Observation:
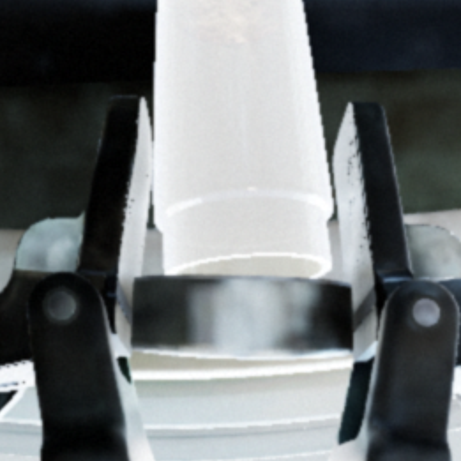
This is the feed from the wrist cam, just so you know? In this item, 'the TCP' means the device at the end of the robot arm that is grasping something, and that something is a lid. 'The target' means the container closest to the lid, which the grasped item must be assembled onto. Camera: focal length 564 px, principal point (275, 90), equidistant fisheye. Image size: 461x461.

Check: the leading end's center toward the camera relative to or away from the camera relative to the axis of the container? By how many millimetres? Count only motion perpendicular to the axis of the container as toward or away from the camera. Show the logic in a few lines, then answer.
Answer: Leading end at (241, 286), container at (248, 275)
Gap along the axis ≈ 6.1 mm
Pushed straight on, it lands at (239, 257)
Its miss has a component of 18.9 px toward the camera
Scale that way ≈ 1.12 px/mm
Offset = 18.9 / 1.12 = 16.9 mm
Answer: 16.9 mm toward

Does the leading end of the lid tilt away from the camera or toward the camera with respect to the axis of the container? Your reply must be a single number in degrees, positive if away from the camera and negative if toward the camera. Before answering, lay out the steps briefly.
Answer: If it were straight, the lid would be seen about 78° from end-on
It's seen about 85° from end-on
Its back end leans 85 - 78 = 7° away from the camera, so its leading end points toward the camera
Answer: -7
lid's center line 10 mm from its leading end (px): (240, 336)
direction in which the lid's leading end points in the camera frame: [0.01, -0.90, 0.43]
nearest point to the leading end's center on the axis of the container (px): (250, 301)
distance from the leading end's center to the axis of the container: 16.9 mm
